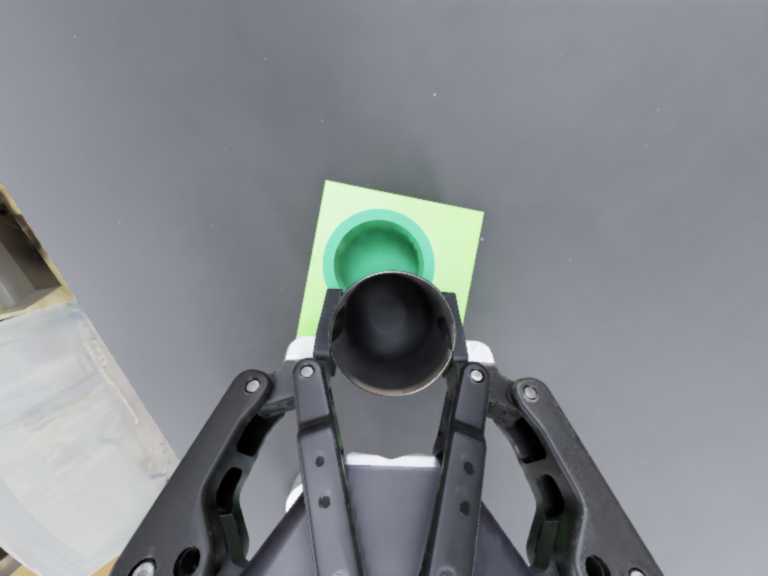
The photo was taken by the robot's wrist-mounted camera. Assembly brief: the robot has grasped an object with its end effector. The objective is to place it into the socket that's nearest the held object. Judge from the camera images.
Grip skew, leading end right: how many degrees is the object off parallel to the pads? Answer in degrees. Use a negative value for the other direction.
-0.7
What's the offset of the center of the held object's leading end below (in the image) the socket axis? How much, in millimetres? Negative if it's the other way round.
29.8
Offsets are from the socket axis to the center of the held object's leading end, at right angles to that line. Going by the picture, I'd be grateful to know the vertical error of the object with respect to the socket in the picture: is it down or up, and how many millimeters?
Down, 29.8 mm
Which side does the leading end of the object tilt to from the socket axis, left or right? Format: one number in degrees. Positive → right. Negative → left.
0.7
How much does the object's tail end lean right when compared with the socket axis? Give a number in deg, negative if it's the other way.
-0.7
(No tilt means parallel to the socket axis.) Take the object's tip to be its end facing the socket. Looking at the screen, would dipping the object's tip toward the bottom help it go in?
Yes
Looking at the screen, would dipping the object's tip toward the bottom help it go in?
Yes
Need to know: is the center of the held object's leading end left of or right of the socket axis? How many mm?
5.1 mm right
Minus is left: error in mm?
5.1 mm
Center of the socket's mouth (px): (379, 265)
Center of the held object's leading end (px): (387, 313)
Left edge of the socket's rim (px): (333, 265)
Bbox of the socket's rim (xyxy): [333, 220, 423, 310]
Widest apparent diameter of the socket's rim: 91 px
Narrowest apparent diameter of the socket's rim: 90 px
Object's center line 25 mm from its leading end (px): (389, 321)
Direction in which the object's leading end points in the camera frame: [-0.03, -0.07, 1.00]
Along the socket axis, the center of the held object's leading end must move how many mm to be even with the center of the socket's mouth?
Unclear when looking along the axis: probably 0 to 7 mm. A look from the side would help.
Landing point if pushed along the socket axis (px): (387, 312)
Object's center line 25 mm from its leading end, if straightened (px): (390, 318)
